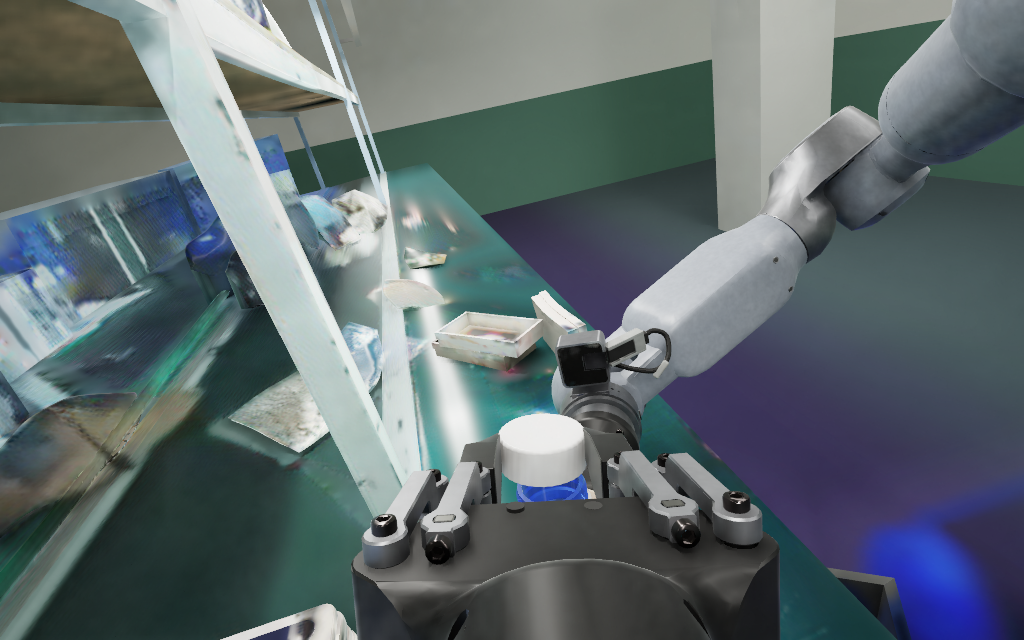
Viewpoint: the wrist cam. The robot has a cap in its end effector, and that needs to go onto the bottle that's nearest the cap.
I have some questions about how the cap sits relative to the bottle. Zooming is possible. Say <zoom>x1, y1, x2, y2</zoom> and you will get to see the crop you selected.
<zoom>450, 410, 620, 580</zoom>
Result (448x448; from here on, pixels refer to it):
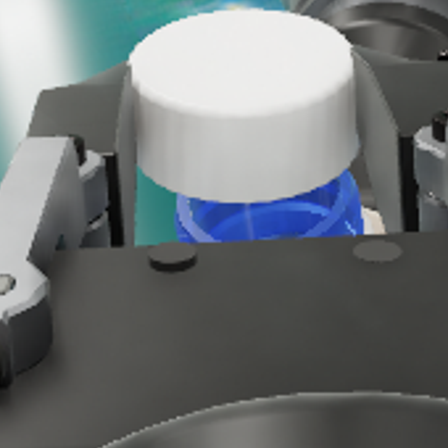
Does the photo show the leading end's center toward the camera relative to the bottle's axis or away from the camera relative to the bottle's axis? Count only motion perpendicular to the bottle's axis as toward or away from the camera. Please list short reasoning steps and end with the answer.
Leading end at (245, 141), bottle at (263, 190)
Gap along the axis ≈ 15.8 mm
Pushed straight on, it lands at (261, 216)
Its miss has a component of 24.7 px toward the camera
Scale that way ≈ 4.13 px/mm
Offset = 24.7 / 4.13 = 6.0 mm
Answer: Toward
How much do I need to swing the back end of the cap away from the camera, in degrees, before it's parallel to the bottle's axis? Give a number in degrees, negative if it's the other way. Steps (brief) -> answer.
If it were straight, the cap would be seen about 51° from end-on
It's seen about 60° from end-on
Its back end leans 60 - 51 = 9° away from the camera, so its leading end points toward the camera
Answer: -9
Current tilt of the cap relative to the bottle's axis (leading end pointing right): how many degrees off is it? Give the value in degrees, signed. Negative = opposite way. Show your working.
Leading end at (245, 141)
10 mm back along its center line: (242, 84)
If it were straight, that would be at (234, 91)
The difference has a component of 8.6 px right
At about 6.27 px/mm, that's 8.6 / 6.27 = 1.4 mm
Its back end leans asin(1.4 / 10) = 8° that way, so its leading end points left
Answer: -8
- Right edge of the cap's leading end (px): (358, 131)
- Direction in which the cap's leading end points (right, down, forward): [0.07, 0.97, 0.24]
